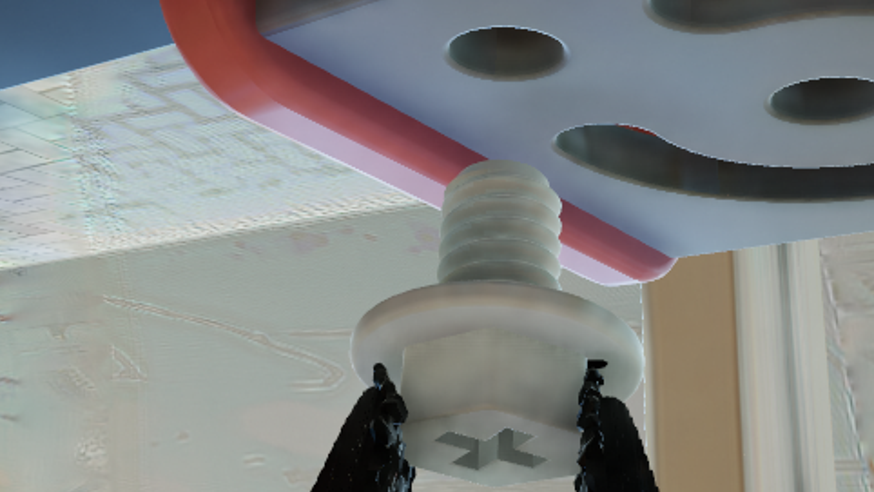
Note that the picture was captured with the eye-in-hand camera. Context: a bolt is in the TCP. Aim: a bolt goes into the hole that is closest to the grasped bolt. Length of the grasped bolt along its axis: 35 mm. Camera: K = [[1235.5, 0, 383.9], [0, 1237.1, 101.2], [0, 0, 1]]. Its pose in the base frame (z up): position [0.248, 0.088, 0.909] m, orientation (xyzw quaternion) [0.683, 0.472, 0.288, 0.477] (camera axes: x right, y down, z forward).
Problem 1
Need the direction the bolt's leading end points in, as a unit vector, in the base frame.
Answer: [0.25, -0.07, -0.97]
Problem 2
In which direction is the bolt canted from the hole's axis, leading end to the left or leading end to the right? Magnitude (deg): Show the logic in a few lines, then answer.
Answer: Leading end at (499, 187)
30 mm back along its center line: (490, 407)
If it were straight, that would be at (493, 426)
The difference has a component of 3.4 px to the left
At about 8.59 px/mm, that's 3.4 / 8.59 = 0.4 mm
Its back end leans asin(0.4 / 30) = 1° that way, so its leading end points to the right
So: right, 1 deg
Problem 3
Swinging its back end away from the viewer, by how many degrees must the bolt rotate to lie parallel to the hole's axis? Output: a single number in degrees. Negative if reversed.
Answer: 15
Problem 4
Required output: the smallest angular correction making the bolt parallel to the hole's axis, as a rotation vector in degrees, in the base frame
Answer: [4, 14, 0]
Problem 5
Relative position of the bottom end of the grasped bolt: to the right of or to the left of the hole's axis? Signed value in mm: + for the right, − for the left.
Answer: -0.5
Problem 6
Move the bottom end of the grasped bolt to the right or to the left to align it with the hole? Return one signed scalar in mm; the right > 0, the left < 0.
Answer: 0.5
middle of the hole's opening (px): (506, 54)
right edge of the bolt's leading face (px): (552, 189)
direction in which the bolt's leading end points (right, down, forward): [0.09, -0.79, 0.60]
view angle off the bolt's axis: 56 deg
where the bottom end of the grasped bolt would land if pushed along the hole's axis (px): (502, 53)
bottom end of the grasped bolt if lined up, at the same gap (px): (503, 187)
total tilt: 15 deg
